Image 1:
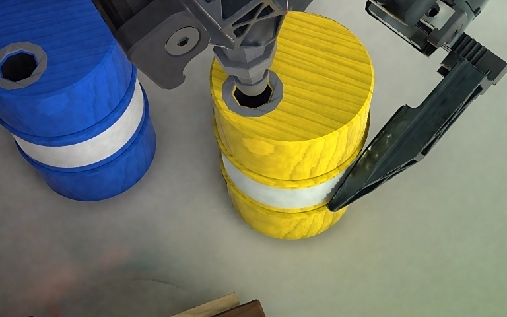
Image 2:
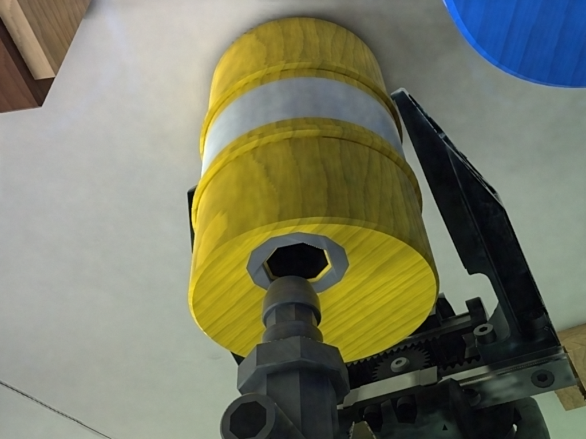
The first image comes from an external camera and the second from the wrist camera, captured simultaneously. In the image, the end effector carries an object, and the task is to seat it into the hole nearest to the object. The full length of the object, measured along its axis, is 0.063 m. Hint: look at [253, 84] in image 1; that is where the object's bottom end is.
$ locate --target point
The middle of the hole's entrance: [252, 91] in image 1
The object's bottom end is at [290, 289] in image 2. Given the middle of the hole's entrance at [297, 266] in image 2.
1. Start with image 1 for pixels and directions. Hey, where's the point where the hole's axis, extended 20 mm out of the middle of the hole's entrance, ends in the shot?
[249, 56]
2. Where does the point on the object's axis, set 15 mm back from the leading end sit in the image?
[247, 59]
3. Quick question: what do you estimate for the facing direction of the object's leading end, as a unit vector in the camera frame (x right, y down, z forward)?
[0.11, 0.45, 0.88]
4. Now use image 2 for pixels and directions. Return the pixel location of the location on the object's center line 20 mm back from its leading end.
[293, 372]
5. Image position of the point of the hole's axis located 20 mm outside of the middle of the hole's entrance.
[303, 346]
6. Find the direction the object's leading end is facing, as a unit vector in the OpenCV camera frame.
[-0.03, -0.67, 0.74]
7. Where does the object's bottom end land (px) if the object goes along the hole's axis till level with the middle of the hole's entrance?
[289, 266]
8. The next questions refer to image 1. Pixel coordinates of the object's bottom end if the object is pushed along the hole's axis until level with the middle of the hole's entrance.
[253, 95]
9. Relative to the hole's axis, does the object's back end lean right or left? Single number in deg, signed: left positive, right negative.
4
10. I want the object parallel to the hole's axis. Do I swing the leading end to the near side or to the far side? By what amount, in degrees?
2 deg to the near side
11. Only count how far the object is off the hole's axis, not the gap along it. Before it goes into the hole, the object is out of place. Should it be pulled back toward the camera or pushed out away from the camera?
Pushed out
